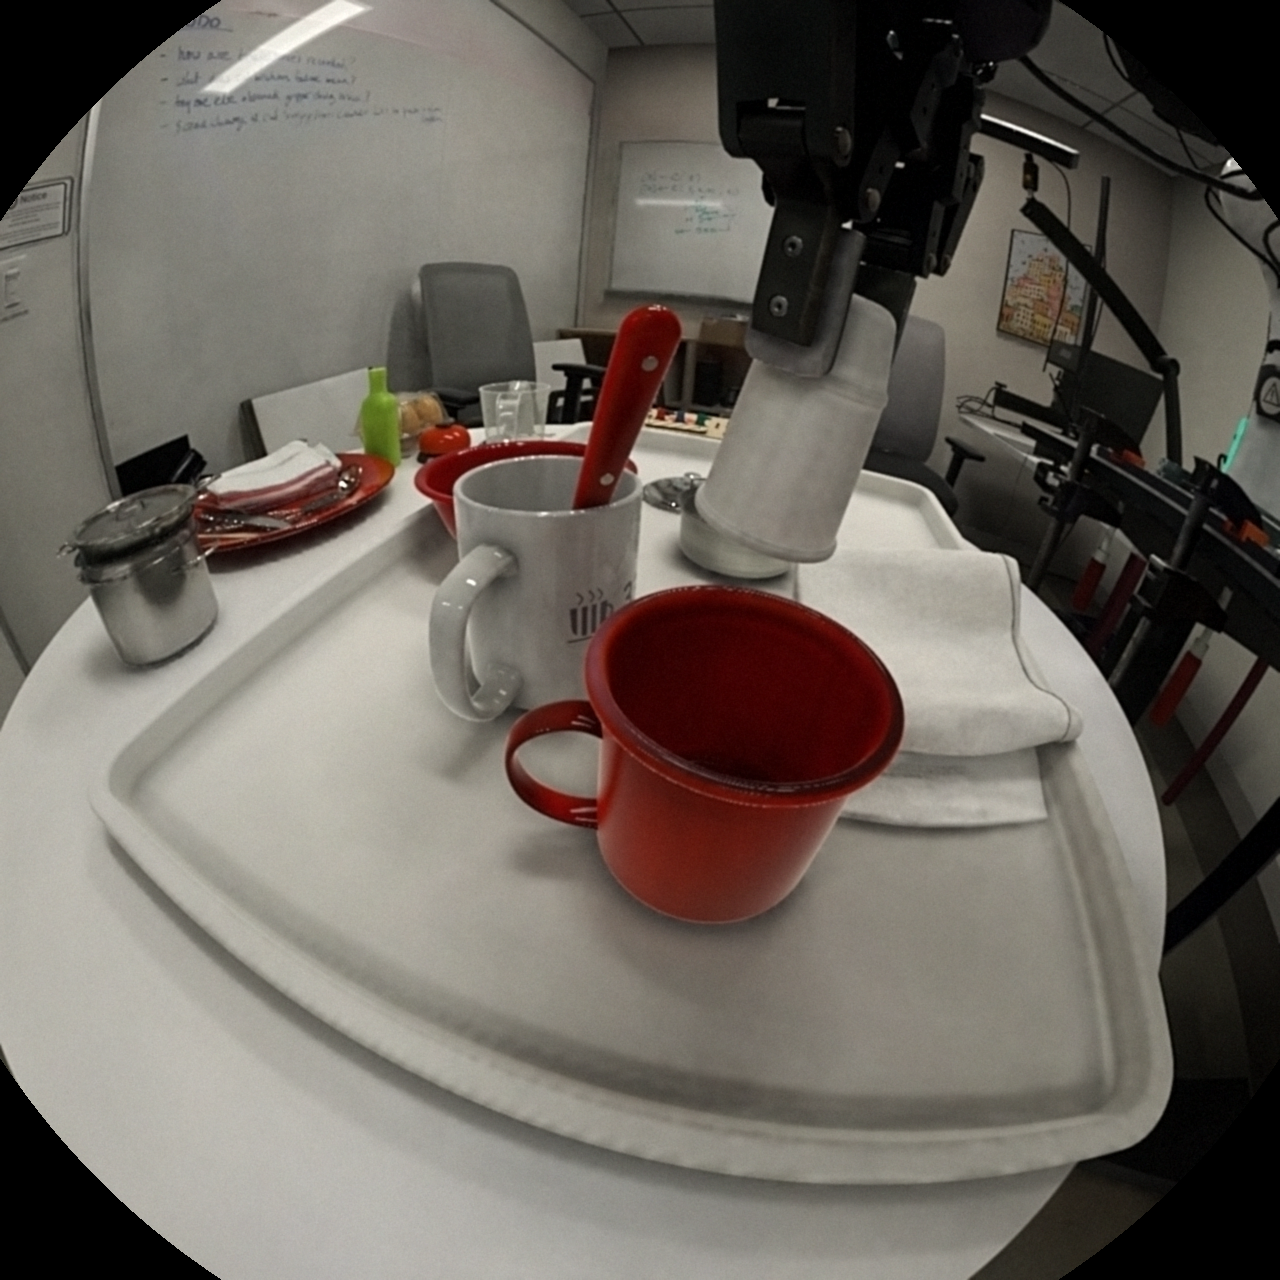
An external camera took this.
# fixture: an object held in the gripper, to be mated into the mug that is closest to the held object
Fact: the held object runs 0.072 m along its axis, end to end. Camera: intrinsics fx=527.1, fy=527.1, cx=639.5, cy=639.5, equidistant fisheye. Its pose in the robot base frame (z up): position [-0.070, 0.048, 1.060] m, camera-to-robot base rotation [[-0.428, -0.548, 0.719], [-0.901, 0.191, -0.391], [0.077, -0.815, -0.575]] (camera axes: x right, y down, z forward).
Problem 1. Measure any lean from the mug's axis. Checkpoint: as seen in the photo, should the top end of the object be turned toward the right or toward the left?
left
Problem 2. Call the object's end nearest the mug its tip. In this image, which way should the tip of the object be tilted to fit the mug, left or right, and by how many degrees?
Right, 9.7 degrees
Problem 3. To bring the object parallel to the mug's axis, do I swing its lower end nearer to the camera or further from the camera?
nearer
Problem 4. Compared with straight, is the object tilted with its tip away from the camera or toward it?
It's tilted with its tip away from the camera.
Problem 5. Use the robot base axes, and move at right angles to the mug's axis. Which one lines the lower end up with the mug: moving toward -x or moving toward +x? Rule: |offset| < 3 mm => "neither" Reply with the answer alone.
-x
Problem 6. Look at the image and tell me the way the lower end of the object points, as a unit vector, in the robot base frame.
[0.14, 0.10, -0.99]
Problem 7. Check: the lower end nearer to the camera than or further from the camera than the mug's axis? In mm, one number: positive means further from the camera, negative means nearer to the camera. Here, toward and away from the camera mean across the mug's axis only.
33.6
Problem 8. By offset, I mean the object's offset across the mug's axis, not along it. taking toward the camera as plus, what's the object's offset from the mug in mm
-33.6 mm
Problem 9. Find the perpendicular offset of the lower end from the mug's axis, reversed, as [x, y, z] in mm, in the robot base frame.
[-28.4, 18.8, 0.0]
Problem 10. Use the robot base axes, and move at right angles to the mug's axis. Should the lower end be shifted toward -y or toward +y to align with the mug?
+y
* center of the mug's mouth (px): (752, 665)
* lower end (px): (765, 521)
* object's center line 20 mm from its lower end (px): (788, 463)
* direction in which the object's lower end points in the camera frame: [-0.22, 0.74, 0.63]
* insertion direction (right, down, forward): [-0.08, 0.81, 0.57]
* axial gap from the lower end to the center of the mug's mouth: 29.2 mm
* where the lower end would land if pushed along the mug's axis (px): (748, 603)
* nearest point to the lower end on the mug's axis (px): (775, 572)
